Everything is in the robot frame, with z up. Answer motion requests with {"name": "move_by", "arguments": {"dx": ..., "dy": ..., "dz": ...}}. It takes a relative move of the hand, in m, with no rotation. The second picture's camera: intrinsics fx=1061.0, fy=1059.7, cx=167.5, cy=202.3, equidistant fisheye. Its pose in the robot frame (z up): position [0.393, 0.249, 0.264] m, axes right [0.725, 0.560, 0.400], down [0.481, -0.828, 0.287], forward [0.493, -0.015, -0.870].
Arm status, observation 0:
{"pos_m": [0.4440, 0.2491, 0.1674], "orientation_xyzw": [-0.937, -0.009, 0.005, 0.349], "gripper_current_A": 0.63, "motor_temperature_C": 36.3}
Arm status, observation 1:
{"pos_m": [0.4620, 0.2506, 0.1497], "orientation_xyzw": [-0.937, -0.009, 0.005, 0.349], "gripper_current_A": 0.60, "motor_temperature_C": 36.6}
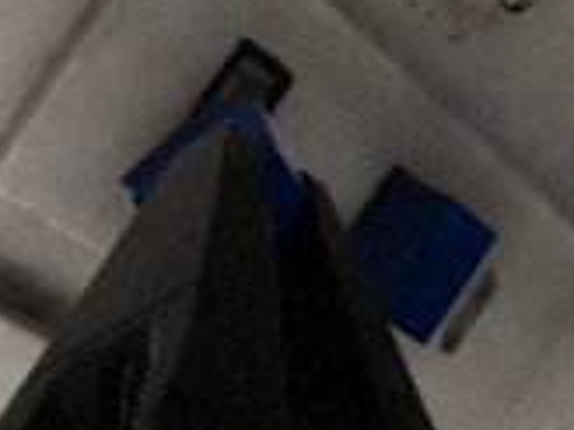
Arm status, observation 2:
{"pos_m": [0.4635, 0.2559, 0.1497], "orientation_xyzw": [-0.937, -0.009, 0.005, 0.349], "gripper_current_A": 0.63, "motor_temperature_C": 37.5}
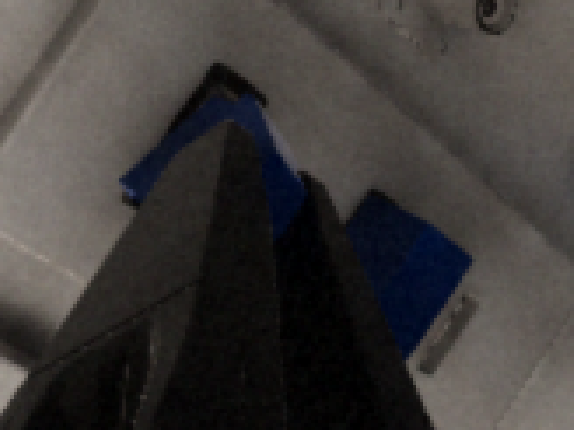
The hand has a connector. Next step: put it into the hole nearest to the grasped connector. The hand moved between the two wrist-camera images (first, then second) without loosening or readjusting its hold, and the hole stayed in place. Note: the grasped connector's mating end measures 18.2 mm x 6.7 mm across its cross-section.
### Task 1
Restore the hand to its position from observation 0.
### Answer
{"name": "move_by", "arguments": {"dx": -0.0195, "dy": -0.0068, "dz": 0.0177}}
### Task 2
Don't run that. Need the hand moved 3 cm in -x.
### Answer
{"name": "move_by", "arguments": {"dx": -0.0300, "dy": 0.0000, "dz": 0.0000}}
